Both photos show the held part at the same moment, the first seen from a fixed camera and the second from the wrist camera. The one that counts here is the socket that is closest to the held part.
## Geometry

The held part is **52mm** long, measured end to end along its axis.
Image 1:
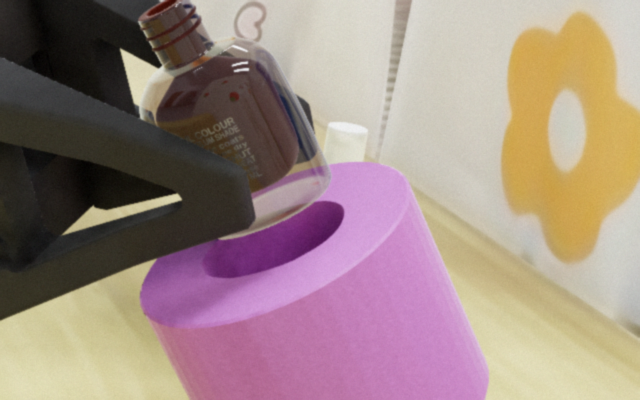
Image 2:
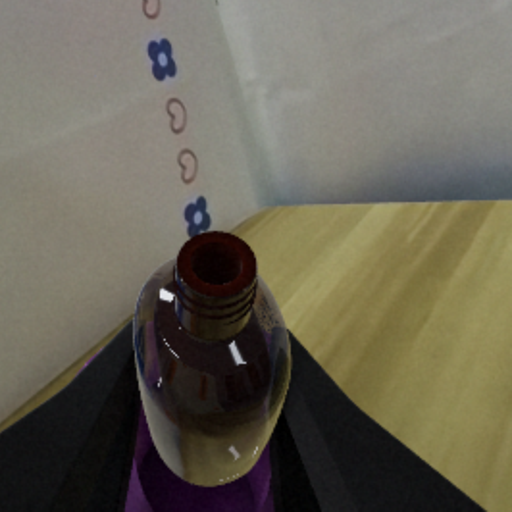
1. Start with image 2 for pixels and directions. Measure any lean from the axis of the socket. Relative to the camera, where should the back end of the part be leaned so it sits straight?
Away from the camera
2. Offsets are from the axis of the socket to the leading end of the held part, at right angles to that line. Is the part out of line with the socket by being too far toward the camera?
No
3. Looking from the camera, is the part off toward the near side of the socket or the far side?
Far side
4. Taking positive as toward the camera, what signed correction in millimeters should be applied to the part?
+4.2 mm
